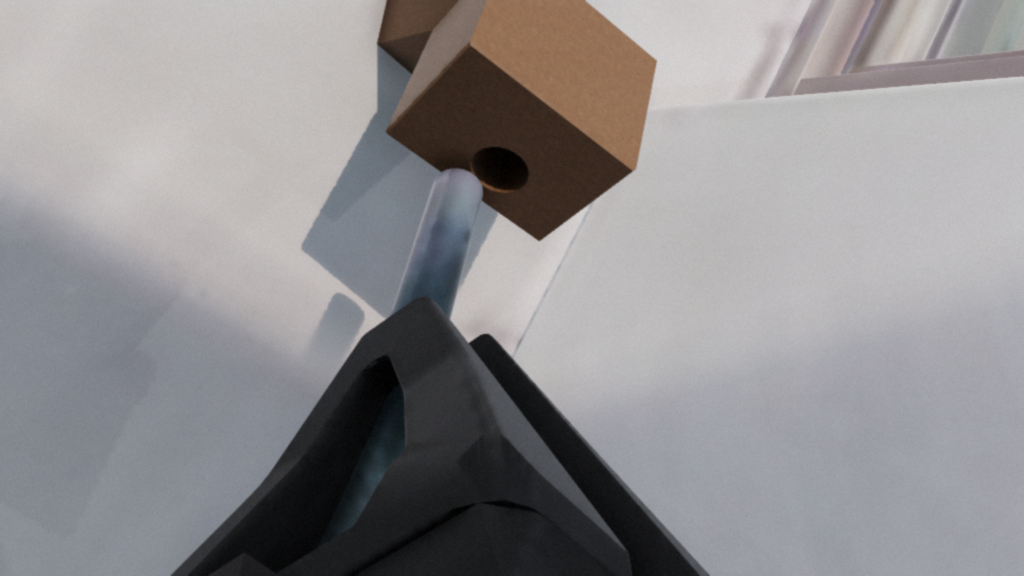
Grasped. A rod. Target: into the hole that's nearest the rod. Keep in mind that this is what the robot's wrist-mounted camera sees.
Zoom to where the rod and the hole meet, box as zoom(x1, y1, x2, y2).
zoom(370, 140, 580, 350)
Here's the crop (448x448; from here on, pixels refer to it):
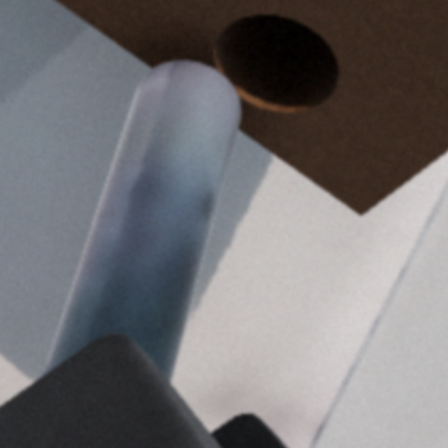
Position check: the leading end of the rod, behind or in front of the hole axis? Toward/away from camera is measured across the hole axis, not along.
behind
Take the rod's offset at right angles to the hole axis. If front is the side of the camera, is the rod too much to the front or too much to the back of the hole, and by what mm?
Too much to the back, 5.7 mm.
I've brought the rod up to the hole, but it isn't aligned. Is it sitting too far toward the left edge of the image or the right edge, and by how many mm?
The left edge, 6.6 mm
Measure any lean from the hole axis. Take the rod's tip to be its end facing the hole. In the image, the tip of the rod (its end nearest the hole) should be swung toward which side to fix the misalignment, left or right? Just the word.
right
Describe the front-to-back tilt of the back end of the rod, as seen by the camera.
Leaning toward the camera
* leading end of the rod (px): [190, 98]
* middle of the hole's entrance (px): [276, 64]
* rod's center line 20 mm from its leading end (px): [149, 237]
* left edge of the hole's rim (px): [215, 42]
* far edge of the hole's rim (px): [260, 107]
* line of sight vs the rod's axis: 40°
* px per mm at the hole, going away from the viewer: 7.8
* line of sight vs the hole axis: 44°
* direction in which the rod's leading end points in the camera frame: [0.14, -0.69, 0.71]
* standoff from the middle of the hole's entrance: 2.4 mm
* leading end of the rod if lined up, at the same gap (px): [270, 81]
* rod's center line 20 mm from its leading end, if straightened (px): [135, 248]
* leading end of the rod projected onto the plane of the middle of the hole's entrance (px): [196, 81]
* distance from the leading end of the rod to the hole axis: 8.7 mm
